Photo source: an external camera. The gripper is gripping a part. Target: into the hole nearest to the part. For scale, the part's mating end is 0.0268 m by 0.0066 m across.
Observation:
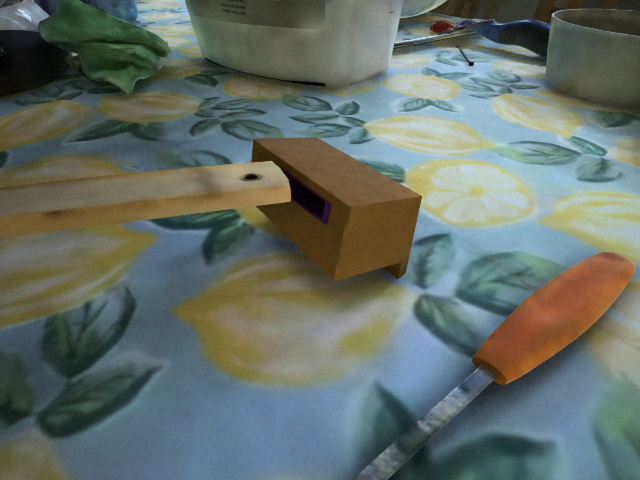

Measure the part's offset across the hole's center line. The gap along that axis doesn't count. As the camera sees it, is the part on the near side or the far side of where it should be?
the far side
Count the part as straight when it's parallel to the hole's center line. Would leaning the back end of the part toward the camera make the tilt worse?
No
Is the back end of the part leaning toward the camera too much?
No
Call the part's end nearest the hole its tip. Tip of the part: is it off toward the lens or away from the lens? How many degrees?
Toward the lens, 15.8°
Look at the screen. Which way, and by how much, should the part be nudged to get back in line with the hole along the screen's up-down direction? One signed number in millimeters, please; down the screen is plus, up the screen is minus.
+6.3 mm
